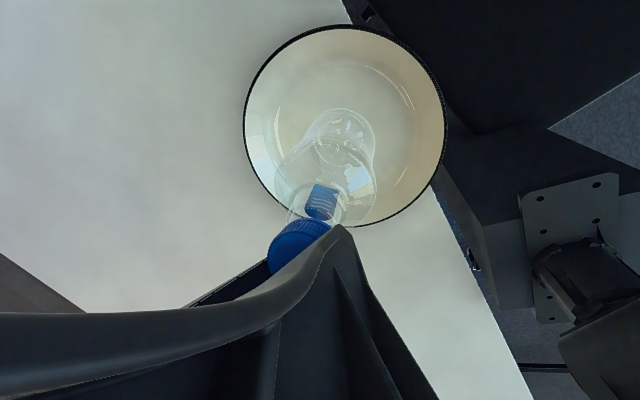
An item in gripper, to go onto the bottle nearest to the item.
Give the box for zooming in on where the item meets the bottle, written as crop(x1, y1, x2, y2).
crop(250, 140, 390, 280)
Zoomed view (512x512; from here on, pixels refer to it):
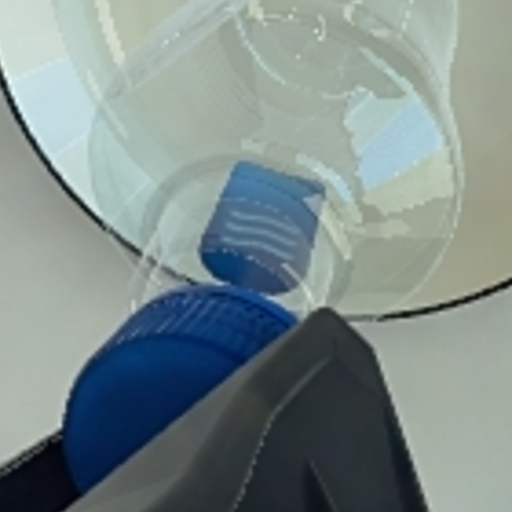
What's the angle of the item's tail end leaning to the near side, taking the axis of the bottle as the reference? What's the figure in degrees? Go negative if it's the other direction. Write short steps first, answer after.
Leading end at (223, 395)
10 mm back along its center line: (197, 434)
If it were straight, that would be at (206, 450)
The difference has a component of 10.2 px to the near side
At about 5.76 px/mm, that's 10.2 / 5.76 = 1.8 mm
Its tail end leans asin(1.8 / 10) = 10° that way, so its leading end points to the far side
Answer: 10
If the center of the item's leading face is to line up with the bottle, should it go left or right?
left
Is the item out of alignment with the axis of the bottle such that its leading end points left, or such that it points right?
right
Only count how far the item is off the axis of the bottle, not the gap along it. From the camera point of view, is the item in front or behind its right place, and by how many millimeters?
Behind, 6.1 mm
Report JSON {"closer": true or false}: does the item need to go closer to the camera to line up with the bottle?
{"closer": true}
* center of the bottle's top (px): (220, 319)
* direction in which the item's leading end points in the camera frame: [0.29, -0.30, 0.91]
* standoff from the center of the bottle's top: 7.2 mm
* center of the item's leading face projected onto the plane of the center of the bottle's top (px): (234, 360)
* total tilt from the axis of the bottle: 14°
